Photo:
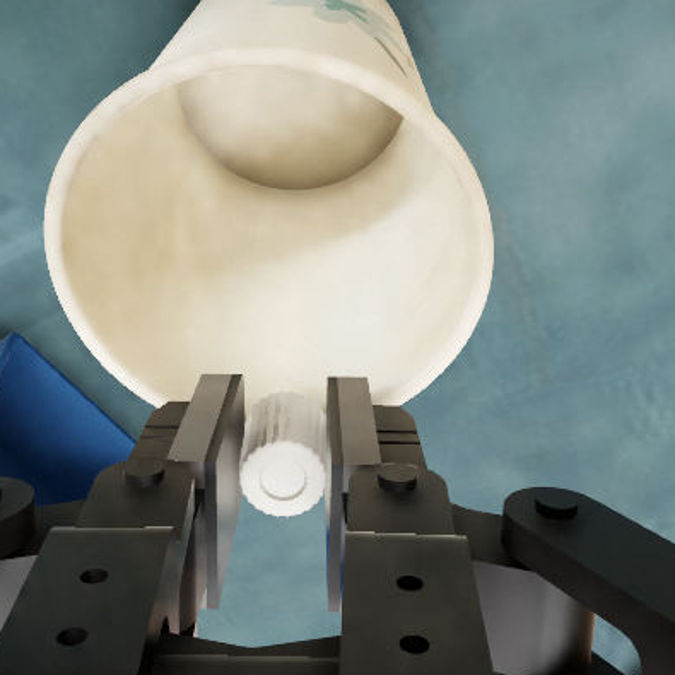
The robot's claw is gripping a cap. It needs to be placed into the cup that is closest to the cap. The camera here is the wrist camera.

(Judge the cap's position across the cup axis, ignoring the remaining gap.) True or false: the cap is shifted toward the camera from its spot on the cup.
False

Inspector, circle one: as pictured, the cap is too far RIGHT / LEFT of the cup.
Right

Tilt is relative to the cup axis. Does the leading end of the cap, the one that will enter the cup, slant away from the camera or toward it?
away

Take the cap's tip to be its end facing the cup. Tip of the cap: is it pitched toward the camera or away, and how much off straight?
Away, 14°
